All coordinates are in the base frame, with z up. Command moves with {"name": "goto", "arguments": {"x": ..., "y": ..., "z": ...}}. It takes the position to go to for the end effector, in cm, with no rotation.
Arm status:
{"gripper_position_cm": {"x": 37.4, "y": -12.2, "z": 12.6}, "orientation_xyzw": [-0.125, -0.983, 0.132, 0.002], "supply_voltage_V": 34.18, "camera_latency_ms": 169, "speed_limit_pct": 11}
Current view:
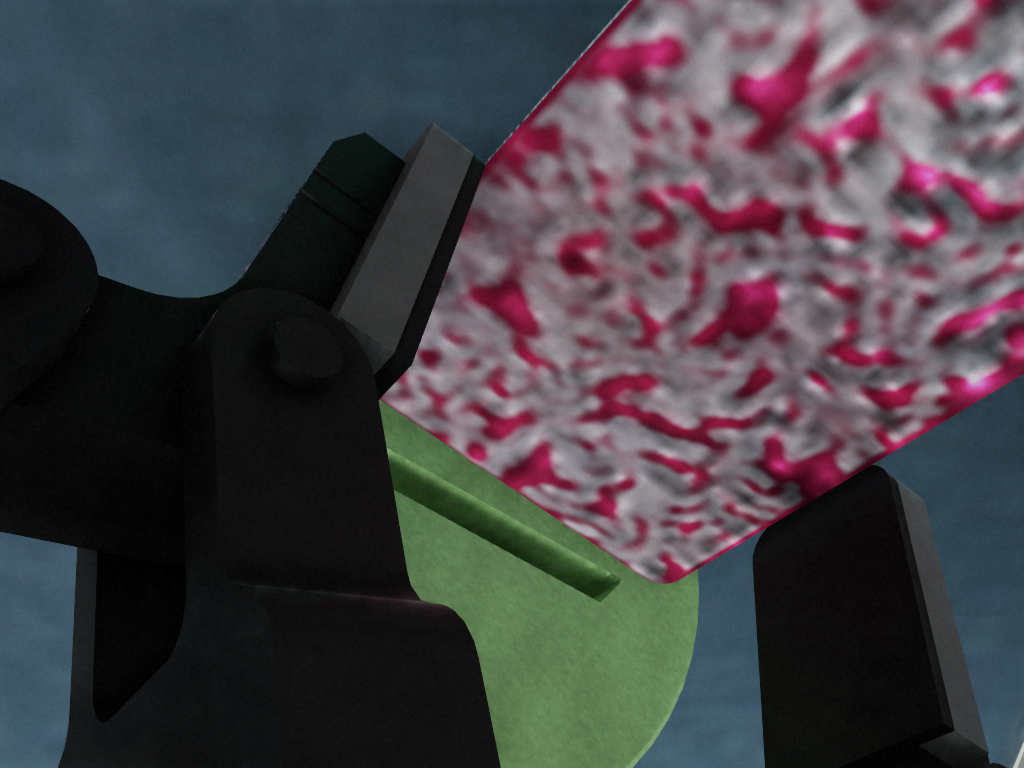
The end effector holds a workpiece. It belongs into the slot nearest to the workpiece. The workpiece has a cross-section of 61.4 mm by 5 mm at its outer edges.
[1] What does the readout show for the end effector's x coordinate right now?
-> 37.4
